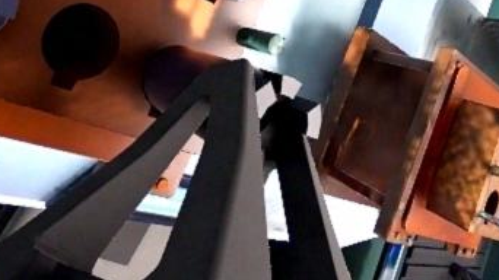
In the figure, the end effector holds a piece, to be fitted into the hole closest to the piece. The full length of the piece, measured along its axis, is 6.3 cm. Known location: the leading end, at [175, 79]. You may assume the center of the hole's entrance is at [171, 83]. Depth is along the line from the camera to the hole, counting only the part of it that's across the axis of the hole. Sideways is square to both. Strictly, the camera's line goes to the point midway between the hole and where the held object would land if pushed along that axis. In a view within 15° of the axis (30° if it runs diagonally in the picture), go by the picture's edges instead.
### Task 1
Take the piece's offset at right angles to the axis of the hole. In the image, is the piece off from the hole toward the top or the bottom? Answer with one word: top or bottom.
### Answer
top
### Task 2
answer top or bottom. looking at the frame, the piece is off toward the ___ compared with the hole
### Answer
top
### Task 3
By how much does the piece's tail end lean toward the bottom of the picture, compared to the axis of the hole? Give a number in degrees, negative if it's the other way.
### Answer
-2
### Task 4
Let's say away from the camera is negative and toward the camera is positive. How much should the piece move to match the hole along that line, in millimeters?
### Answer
-3.5 mm
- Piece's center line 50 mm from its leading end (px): [253, 114]
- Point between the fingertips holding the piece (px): [257, 92]
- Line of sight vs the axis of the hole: 31 degrees
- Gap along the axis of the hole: 6.6 mm
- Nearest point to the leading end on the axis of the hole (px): [179, 87]
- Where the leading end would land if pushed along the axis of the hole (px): [168, 75]
